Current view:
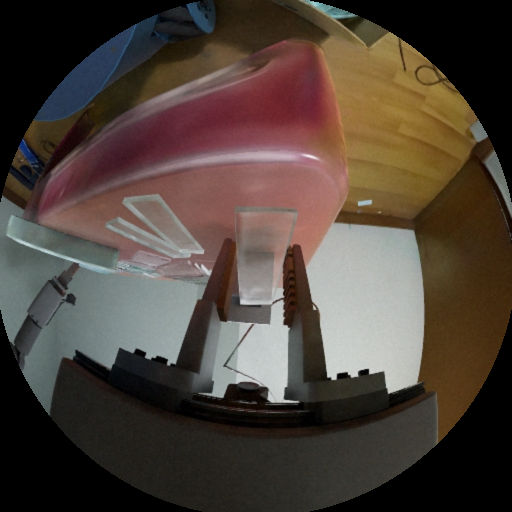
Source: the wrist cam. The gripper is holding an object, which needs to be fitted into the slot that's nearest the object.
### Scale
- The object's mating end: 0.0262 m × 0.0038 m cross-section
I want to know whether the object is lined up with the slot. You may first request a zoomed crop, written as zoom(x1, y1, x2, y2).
zoom(130, 180, 350, 400)
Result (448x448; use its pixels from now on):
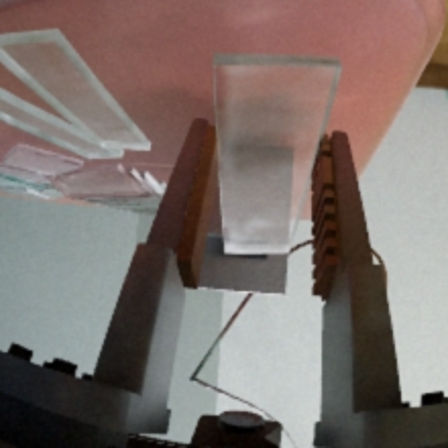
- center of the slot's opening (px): (230, 245)
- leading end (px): (256, 249)
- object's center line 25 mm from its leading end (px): (259, 220)
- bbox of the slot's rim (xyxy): [191, 231, 268, 259]
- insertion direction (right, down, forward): [0.02, 0.29, 0.96]
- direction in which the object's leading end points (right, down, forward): [-0.04, 0.62, 0.78]
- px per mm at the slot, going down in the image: 2.4
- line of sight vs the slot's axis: 6°
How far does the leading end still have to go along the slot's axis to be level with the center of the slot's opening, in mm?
Unclear from nearly end-on: about 0 to 15 mm. A look from the side would help.
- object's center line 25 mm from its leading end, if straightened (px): (255, 246)
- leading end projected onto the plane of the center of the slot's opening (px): (257, 249)
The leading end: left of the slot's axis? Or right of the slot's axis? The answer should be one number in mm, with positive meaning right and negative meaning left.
11.2
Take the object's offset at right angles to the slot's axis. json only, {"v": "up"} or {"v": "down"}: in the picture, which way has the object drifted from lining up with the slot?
{"v": "down"}
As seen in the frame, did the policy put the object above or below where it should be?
Below
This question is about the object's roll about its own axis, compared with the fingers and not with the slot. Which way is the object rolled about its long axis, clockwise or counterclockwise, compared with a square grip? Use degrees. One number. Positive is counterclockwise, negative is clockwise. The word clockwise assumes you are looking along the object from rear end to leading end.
6
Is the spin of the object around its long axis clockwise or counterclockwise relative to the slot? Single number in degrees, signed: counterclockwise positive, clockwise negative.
5
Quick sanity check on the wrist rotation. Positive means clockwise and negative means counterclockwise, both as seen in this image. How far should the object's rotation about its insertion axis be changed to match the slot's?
5°
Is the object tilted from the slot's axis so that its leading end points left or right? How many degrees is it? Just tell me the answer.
3° left
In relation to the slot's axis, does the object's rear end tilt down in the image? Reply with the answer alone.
no
